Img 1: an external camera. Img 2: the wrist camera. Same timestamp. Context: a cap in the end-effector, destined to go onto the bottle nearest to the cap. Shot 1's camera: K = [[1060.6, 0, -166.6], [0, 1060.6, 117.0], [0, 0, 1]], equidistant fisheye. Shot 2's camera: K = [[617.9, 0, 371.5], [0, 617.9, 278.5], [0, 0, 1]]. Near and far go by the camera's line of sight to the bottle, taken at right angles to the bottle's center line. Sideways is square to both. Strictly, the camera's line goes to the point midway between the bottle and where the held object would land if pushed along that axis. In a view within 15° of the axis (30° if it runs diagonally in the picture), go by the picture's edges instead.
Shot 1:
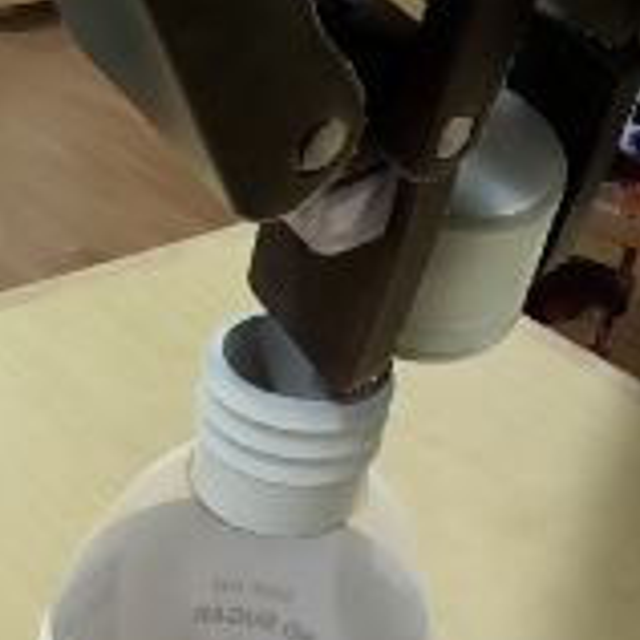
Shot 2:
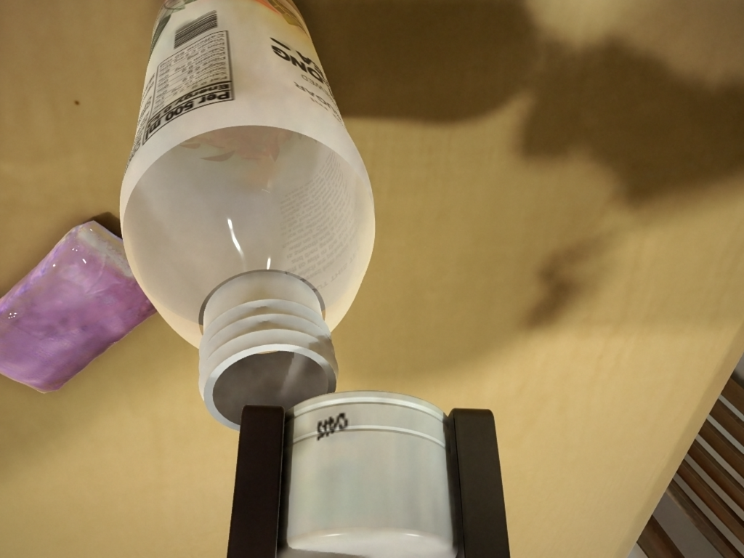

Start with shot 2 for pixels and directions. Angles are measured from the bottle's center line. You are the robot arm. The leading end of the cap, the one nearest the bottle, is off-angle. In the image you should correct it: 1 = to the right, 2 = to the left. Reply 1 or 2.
2
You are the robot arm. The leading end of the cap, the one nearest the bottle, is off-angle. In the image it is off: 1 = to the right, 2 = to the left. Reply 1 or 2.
1
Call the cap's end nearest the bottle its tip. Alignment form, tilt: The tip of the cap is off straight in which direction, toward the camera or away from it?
The tip is off straight by 13° toward the camera.
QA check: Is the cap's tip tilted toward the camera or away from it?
The tip is tilted 13° toward the camera.
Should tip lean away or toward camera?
away
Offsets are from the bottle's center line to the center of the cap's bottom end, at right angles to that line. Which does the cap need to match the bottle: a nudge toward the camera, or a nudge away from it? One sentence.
It needs a nudge toward the camera.
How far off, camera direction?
5.1 mm too far from the camera.
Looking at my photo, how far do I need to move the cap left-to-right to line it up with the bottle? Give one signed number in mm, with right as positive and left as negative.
-15.9 mm
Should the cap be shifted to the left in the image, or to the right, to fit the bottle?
It should be shifted to the left.
